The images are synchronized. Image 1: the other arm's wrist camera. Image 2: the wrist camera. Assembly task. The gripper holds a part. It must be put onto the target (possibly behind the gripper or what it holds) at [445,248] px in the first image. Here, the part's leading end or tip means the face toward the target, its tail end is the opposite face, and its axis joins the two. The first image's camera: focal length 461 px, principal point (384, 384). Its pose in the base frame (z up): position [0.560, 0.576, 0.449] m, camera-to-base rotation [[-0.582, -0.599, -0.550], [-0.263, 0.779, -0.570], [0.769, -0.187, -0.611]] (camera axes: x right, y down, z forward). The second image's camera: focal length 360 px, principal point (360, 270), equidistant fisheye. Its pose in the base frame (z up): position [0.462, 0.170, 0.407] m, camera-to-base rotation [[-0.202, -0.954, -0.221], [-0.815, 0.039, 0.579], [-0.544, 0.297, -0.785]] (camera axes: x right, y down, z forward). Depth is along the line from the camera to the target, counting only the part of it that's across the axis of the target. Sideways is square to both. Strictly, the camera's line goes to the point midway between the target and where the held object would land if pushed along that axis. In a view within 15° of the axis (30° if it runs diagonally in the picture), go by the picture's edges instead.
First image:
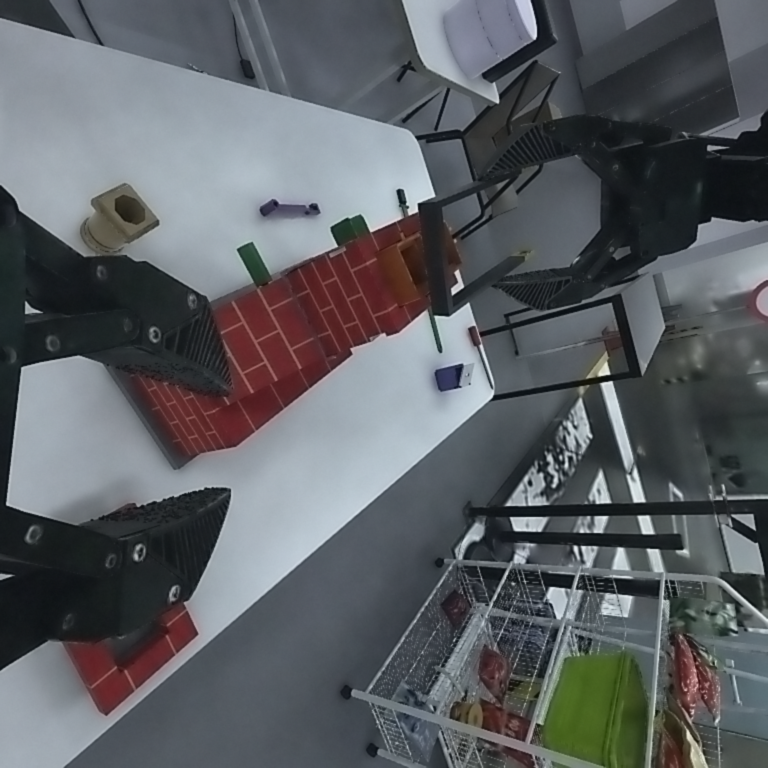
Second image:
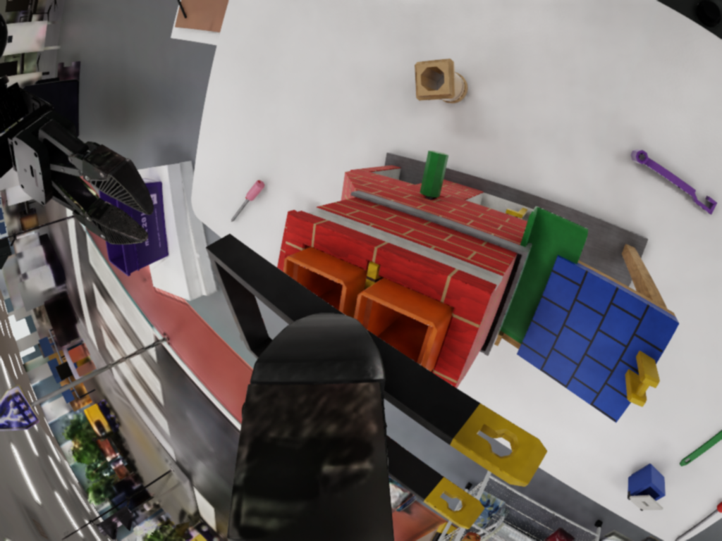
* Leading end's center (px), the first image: (478, 233)
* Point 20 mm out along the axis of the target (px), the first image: (467, 238)
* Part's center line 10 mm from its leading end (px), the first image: (490, 232)
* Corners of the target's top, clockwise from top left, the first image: (424, 228), (445, 218), (464, 265), (446, 279)
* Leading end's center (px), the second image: (351, 374)
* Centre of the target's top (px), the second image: (388, 343)
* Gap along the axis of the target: 30.5 mm
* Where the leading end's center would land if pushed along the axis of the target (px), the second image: (387, 342)
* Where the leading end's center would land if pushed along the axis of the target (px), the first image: (445, 247)
